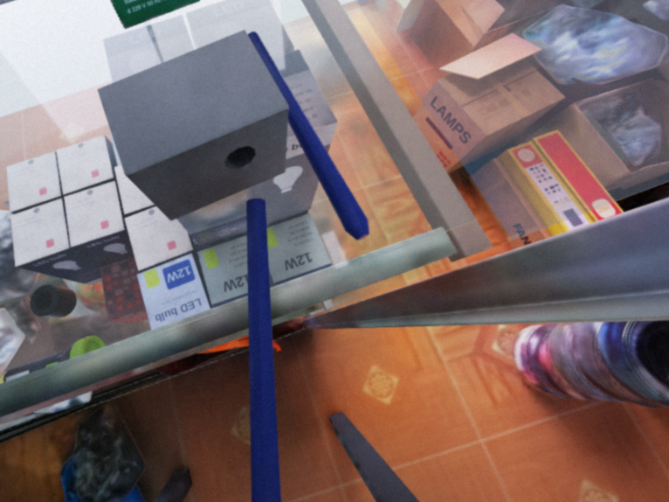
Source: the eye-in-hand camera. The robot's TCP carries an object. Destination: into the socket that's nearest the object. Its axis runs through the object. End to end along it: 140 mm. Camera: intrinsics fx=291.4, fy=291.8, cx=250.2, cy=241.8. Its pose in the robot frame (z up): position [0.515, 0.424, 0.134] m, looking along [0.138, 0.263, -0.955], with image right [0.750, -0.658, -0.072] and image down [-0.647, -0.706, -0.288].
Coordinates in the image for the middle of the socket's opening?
[240, 158]
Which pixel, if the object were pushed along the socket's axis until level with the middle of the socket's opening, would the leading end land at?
[238, 164]
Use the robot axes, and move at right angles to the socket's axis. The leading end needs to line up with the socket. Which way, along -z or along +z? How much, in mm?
+z, 3.6 mm
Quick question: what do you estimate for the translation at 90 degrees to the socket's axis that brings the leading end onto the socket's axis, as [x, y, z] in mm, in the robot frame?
[1.3, -0.4, 3.6]
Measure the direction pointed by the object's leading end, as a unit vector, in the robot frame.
[0.64, 0.76, 0.08]
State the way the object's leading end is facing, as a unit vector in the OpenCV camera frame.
[-0.03, -0.98, 0.21]
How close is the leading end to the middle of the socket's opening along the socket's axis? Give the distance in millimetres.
19.3 mm
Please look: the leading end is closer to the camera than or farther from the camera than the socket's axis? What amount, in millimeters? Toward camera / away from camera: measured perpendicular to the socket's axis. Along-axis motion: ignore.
Farther, 3.3 mm
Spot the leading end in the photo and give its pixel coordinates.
[256, 201]
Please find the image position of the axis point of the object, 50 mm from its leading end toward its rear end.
[260, 329]
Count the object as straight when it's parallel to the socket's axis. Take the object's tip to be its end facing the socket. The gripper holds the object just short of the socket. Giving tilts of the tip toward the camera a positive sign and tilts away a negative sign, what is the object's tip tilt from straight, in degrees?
+2°
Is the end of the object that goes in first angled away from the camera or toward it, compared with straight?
toward
